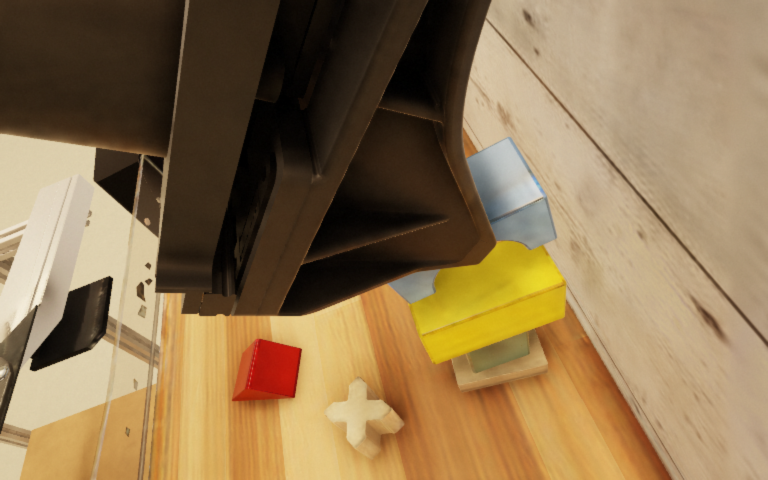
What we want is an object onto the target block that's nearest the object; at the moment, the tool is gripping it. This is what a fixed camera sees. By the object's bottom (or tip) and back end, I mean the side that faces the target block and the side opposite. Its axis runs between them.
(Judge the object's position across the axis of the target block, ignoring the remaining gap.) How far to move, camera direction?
10.1 mm toward the camera.
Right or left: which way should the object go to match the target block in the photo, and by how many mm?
Right, 0.8 mm
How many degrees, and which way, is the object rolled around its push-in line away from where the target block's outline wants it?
1.7° clockwise.
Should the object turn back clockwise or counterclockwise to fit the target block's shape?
counterclockwise
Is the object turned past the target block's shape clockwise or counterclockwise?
clockwise
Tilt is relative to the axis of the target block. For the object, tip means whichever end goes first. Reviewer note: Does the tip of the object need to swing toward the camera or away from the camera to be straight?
The tip needs to swing 5.2° toward the camera.
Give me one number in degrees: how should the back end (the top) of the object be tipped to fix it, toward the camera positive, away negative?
-5.2°
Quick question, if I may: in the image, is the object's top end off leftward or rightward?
It is off 9.4° leftward.
